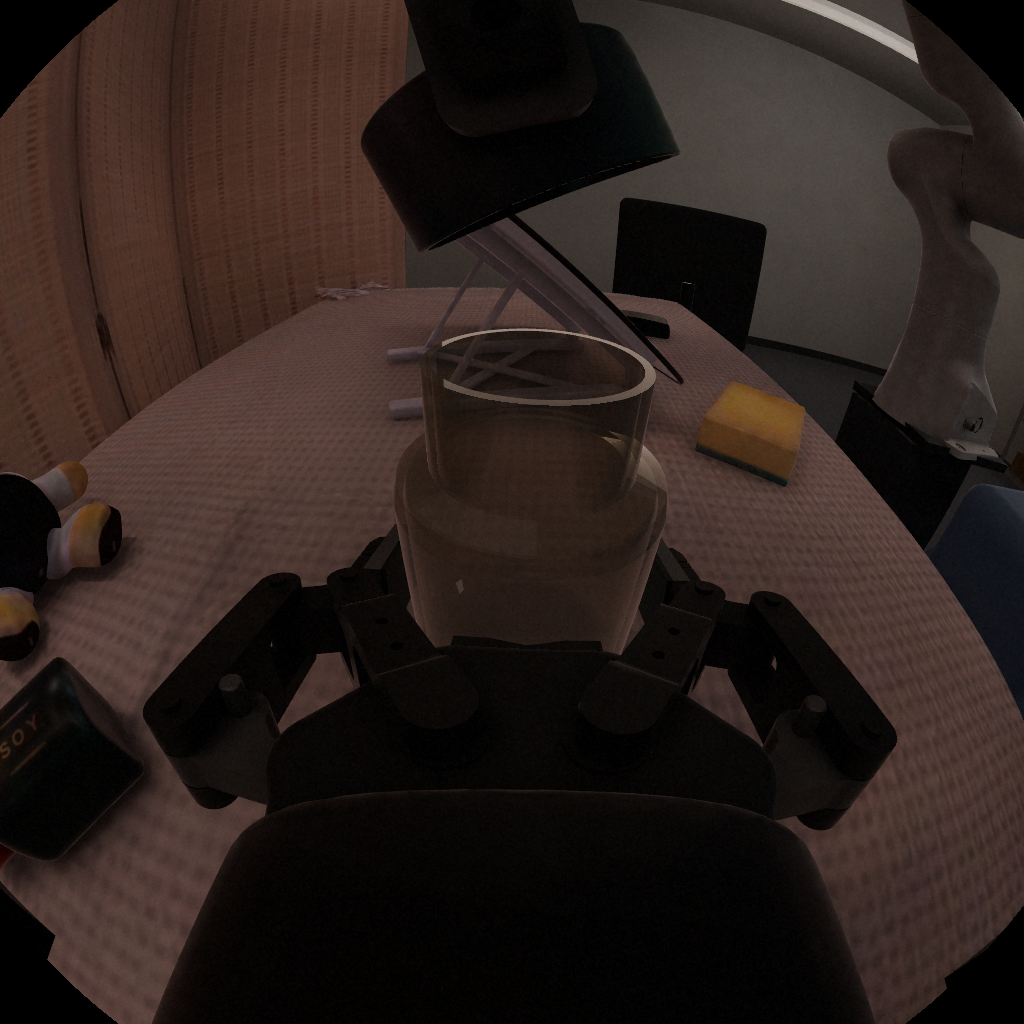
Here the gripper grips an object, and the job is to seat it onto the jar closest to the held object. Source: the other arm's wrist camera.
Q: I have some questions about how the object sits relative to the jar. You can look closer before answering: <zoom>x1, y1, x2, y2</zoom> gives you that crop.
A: <zoom>360, 110, 780, 530</zoom>
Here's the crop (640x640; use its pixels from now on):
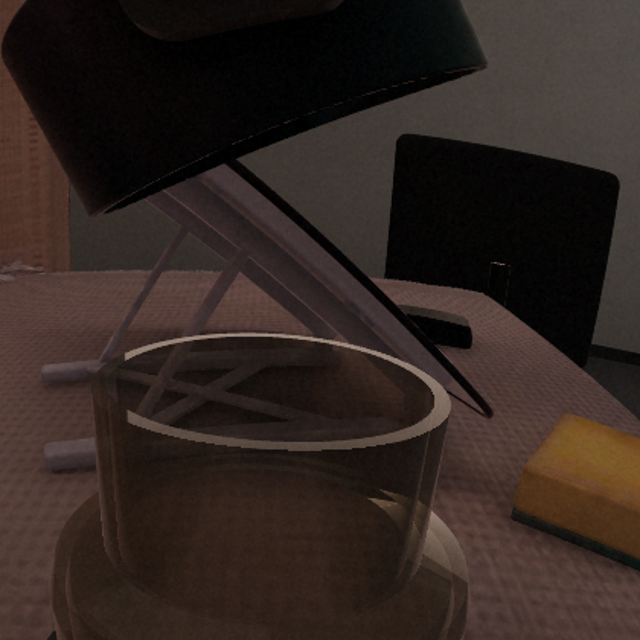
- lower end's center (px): (286, 132)
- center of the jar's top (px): (271, 377)
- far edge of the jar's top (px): (274, 333)
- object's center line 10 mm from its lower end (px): (256, 72)
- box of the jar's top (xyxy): [91, 333, 452, 450]
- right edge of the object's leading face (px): (481, 70)
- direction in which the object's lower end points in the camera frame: [0.42, 0.73, 0.54]
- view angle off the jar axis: 72°
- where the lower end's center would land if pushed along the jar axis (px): (274, 375)
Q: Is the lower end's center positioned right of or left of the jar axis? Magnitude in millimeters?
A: 0 mm
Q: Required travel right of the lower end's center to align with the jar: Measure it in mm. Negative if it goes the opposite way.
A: 0
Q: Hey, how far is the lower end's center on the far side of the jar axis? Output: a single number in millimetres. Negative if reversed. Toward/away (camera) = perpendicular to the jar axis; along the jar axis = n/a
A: 1
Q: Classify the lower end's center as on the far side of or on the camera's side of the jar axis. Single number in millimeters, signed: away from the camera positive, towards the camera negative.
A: 1
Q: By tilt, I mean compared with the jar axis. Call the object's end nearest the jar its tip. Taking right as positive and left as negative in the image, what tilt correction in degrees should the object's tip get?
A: -26°
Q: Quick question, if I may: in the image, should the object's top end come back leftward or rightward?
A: It should come back 26° rightward.
